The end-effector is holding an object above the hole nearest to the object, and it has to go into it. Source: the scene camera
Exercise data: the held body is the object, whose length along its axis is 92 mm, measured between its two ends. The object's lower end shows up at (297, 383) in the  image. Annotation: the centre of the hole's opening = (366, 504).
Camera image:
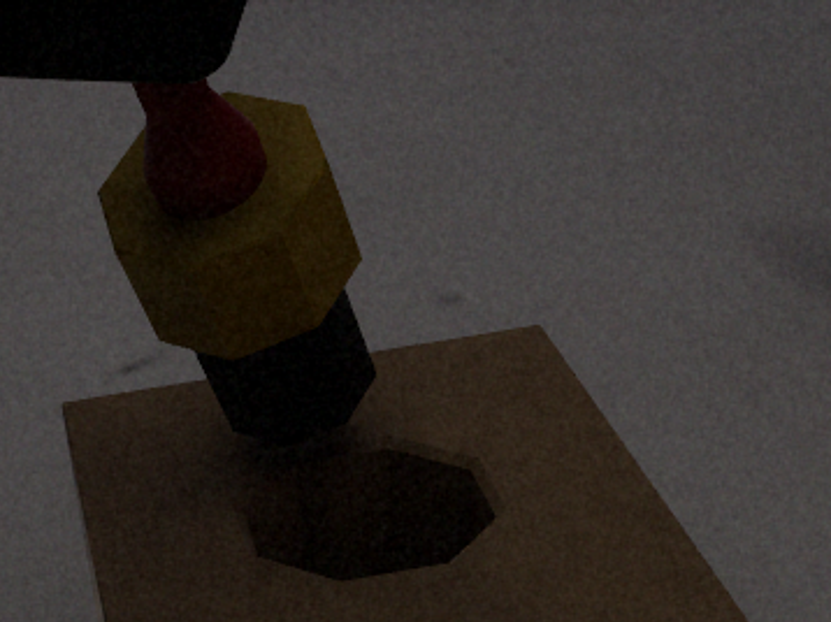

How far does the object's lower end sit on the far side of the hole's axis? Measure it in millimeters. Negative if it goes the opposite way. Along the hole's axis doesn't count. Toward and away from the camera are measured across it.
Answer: +14.9
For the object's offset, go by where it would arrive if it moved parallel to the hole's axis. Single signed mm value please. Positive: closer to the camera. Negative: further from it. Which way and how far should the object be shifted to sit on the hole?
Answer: 14.9
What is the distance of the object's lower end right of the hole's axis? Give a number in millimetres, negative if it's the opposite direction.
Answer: -6.1
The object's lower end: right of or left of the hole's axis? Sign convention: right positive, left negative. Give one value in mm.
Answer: -6.1
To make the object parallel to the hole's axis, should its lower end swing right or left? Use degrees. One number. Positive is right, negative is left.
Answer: -12
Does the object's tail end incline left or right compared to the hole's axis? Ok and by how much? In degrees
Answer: Left, 12°
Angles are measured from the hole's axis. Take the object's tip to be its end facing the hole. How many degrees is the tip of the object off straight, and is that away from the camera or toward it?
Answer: 21°, away from the camera
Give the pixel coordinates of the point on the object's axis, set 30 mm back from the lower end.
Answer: (209, 176)
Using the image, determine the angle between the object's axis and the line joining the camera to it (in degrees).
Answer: 43°
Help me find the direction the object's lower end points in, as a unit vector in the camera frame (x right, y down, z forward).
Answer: [0.29, 0.51, 0.81]
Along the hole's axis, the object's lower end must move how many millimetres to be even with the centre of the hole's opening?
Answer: 6.5 mm
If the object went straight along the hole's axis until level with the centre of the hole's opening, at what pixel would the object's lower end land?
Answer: (302, 437)
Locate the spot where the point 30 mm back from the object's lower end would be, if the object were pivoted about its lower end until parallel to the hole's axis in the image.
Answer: (273, 102)
